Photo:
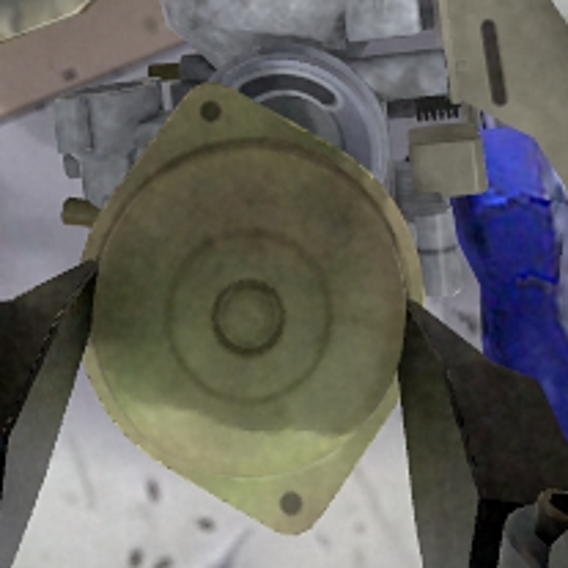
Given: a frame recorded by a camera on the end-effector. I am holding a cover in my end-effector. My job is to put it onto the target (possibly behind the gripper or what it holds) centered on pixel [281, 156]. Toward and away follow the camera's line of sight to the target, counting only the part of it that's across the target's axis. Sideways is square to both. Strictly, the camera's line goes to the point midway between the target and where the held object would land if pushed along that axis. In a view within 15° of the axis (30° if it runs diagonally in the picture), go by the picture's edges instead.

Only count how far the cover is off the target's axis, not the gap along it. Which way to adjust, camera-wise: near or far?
Near.
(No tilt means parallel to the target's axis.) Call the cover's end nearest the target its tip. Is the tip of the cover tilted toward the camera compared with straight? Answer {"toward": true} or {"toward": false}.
{"toward": false}
